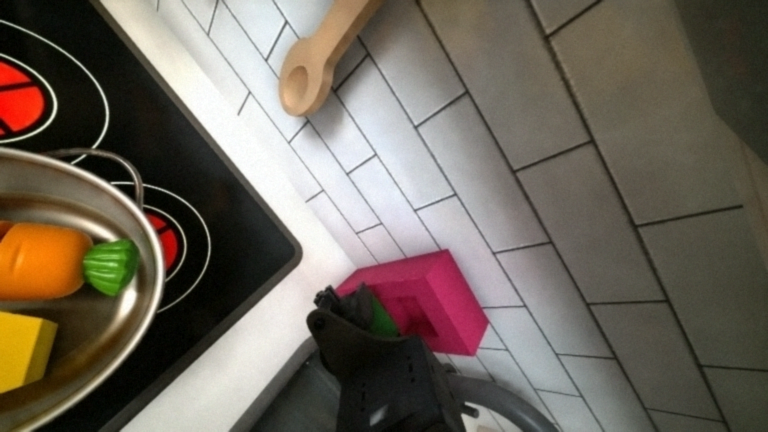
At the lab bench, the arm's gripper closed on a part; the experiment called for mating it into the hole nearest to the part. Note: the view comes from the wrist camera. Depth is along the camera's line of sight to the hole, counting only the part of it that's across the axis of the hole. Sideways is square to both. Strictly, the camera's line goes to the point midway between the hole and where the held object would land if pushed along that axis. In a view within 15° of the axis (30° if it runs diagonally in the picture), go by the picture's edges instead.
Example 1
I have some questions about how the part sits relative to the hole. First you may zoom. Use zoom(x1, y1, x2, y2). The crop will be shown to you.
zoom(300, 240, 450, 390)
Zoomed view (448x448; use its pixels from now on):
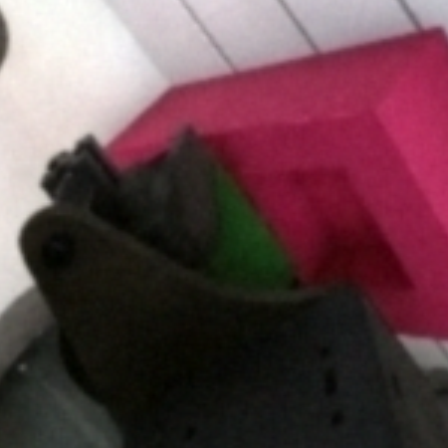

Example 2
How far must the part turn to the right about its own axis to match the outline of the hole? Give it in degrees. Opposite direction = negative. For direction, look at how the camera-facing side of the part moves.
1

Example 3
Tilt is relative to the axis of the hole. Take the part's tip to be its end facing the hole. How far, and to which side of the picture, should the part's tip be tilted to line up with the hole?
12° to the right

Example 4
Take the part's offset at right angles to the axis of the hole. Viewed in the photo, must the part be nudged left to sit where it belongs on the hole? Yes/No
No

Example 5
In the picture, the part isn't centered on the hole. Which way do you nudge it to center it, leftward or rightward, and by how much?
Rightward, 24 mm

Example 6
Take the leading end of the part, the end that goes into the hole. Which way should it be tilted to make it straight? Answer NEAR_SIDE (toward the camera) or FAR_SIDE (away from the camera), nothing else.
NEAR_SIDE

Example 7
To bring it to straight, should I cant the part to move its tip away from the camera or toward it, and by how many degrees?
Tip toward the camera, 11°

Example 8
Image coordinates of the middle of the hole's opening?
(323, 229)

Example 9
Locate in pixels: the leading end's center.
(197, 228)

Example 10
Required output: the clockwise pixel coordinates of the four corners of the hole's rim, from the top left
(238, 175), (342, 166), (417, 290), (306, 283)

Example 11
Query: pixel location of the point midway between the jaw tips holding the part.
(216, 234)

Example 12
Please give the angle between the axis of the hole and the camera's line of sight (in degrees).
58°

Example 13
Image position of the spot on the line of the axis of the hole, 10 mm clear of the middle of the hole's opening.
(302, 257)

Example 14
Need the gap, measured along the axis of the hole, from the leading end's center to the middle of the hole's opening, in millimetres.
23 mm

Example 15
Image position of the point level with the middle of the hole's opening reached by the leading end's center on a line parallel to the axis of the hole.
(250, 168)
